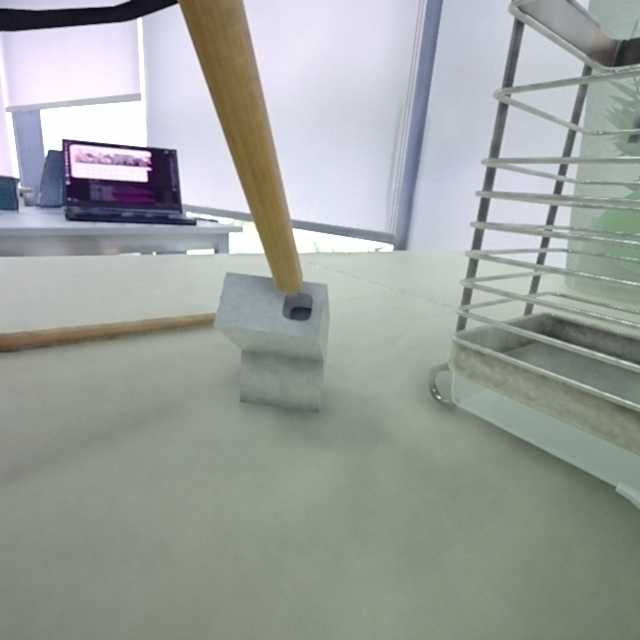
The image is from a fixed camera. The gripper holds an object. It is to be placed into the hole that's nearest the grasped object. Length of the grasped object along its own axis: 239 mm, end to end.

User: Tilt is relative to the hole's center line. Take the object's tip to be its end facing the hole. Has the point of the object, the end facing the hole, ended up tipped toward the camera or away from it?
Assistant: Toward the camera
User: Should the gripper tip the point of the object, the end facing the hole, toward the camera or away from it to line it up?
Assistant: Away from it
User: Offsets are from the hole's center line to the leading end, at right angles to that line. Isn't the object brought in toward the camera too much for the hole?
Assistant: No
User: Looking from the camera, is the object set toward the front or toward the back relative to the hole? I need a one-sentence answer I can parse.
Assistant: It is set toward the back.
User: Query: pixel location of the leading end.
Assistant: (290, 284)
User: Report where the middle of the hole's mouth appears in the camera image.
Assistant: (297, 306)
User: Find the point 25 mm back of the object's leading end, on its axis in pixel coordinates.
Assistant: (274, 227)
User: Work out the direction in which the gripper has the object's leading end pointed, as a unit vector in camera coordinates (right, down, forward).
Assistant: [0.09, 0.46, 0.88]
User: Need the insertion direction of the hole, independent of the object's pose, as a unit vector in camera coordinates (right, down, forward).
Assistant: [0.05, 0.28, 0.96]
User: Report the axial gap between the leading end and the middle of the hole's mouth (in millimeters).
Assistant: 2.8
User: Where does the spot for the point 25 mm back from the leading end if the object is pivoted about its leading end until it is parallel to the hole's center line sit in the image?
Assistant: (277, 245)
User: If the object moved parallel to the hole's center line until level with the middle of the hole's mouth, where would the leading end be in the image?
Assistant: (291, 288)
